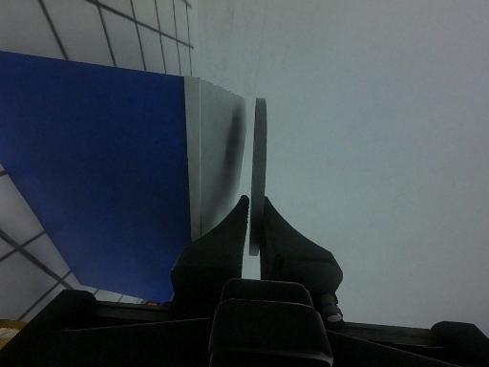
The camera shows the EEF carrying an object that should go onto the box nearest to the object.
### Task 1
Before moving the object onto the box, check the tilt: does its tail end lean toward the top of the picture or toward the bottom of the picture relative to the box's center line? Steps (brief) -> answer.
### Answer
Leading end at [251, 178]
10 mm back along its center line: [261, 178]
If it were straight, that would be at [261, 179]
The difference has a component of 1.2 px toward the top of the picture
At about 0.94 px/mm, that's 1.2 / 0.94 = 1.3 mm
Its tail end leans asin(1.3 / 10) = 7° that way, so its leading end points toward the bottom of the picture
Answer: Up
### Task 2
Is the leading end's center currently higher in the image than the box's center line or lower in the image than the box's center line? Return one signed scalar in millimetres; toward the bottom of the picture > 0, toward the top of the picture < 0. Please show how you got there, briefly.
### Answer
Leading end at [251, 178], box at [231, 183]
Gap along the axis ≈ 22.1 mm
Pushed straight on, it lands at [231, 174]
Its miss has a component of 8.8 px toward the top of the picture
Scale that way ≈ 0.9 px/mm
Offset = 8.8 / 0.9 = 9.8 mm
Answer: -9.8
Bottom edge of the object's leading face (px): [248, 247]
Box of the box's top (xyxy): [199, 75, 250, 319]
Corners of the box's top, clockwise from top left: [199, 75], [250, 100], [237, 201], [201, 319]
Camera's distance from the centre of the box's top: 17.3 cm
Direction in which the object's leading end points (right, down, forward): [-1.00, -0.05, 0.04]
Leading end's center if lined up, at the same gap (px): [250, 187]
